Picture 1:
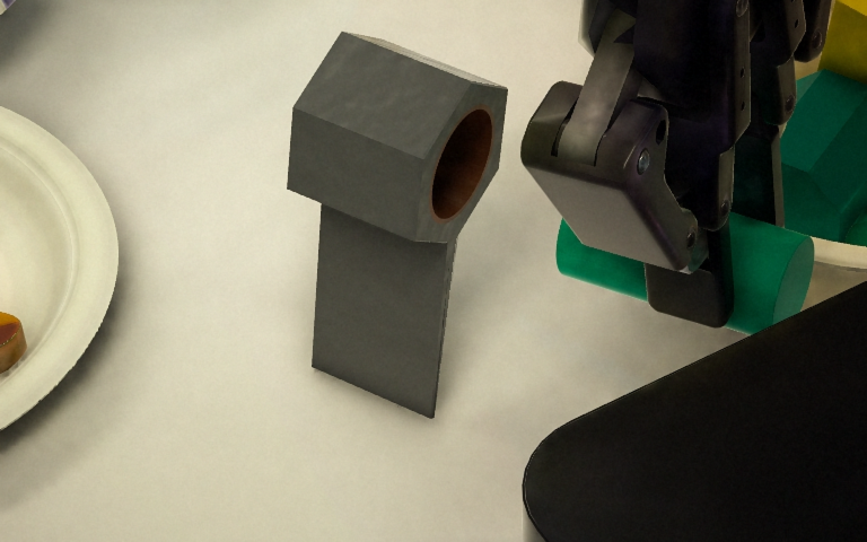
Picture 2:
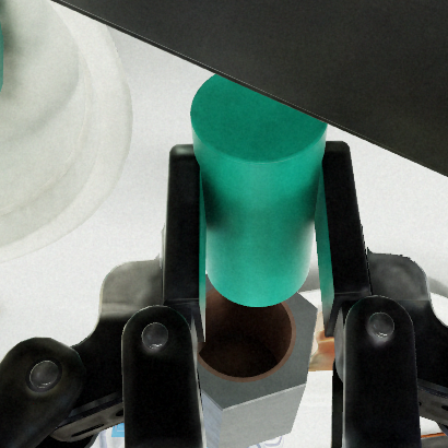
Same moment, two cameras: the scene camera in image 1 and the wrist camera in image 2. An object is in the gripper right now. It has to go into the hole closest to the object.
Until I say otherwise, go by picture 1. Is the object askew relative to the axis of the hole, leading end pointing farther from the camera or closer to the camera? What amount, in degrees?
Closer, 2°
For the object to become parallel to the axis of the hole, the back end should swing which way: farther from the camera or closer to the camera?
Closer
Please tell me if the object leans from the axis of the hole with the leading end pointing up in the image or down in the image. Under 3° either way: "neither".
Down
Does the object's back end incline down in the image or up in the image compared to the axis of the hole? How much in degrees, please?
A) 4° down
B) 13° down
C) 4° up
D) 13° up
C
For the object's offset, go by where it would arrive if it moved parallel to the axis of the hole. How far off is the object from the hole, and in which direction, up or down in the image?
3 mm down
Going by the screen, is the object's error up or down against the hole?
The error is down on the screen.
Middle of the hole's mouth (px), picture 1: (462, 164)
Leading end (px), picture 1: (578, 222)
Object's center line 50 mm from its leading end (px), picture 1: (758, 279)
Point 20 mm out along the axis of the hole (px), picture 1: (528, 190)
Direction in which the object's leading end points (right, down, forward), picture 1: [-0.89, -0.29, 0.36]
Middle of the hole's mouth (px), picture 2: (242, 328)
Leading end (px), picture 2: (257, 259)
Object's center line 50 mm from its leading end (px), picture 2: (259, 138)
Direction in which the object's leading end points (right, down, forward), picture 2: [-0.03, 0.65, 0.76]
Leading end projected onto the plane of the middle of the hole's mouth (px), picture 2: (248, 322)
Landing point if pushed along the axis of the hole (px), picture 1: (458, 174)
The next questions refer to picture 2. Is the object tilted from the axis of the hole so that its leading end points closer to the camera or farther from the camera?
Farther
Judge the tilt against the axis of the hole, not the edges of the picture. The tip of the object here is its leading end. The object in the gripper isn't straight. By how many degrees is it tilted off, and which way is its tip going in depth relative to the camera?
2°, tip away from the camera
